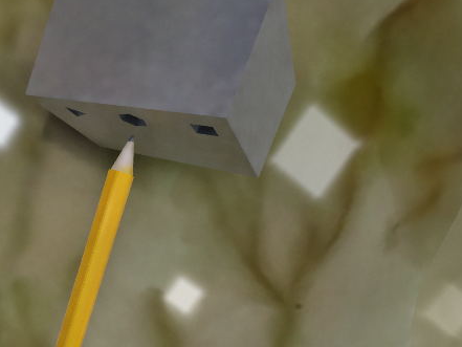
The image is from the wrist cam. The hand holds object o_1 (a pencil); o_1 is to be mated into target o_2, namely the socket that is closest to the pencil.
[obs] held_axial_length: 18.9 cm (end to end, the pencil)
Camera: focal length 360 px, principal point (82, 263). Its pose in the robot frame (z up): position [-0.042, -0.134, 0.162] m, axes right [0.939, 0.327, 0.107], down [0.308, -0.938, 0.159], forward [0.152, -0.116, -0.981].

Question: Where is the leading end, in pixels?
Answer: (133, 135)

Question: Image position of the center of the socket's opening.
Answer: (132, 120)

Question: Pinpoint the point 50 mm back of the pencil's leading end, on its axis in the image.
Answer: (84, 294)

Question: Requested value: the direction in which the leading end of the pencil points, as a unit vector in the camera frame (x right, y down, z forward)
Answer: [0.29, -0.95, -0.14]

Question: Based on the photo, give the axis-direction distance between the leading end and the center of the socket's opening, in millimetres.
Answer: 4.3 mm

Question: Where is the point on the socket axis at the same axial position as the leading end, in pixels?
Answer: (127, 134)

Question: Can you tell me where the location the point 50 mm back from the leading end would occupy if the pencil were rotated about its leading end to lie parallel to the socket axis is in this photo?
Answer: (77, 293)

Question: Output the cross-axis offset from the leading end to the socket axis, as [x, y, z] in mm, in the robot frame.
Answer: [-1.4, 0.0, -1.1]

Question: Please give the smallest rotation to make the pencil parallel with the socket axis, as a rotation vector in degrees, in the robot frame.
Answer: [-1, 0, -3]

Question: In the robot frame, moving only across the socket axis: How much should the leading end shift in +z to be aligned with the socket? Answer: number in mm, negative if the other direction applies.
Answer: -1.1

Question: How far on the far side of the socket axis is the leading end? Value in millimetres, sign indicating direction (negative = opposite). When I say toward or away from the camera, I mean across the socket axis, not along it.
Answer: -0.8

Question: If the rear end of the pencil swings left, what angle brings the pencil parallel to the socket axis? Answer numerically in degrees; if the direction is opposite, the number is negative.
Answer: +2.3
